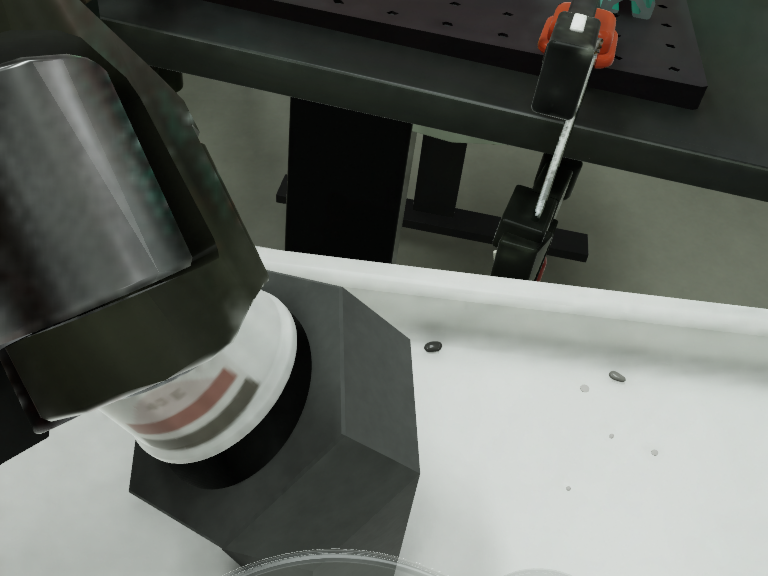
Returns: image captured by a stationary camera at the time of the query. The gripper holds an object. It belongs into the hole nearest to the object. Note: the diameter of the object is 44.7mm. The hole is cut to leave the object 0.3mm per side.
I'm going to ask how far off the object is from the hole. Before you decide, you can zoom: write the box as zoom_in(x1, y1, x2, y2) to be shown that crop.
zoom_in(50, 156, 470, 576)
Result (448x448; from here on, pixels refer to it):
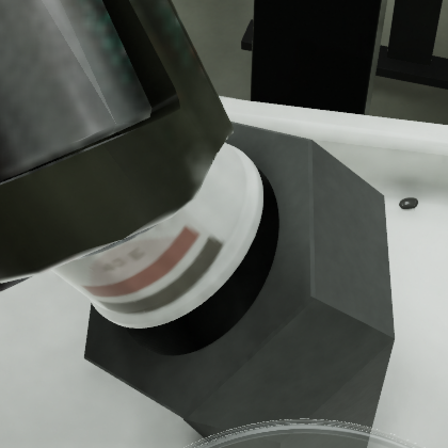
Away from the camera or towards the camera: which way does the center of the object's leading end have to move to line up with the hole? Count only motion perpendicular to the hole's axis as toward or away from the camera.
Towards
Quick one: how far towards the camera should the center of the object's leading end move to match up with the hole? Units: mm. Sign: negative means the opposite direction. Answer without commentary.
+2.7
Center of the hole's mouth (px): (193, 250)
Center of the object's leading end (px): (177, 233)
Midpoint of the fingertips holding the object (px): (71, 127)
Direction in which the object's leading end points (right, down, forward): [0.45, 0.59, 0.67]
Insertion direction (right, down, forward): [0.51, 0.43, 0.75]
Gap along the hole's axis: 3.9 mm
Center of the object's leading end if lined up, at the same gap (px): (181, 244)
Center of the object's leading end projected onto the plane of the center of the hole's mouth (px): (189, 239)
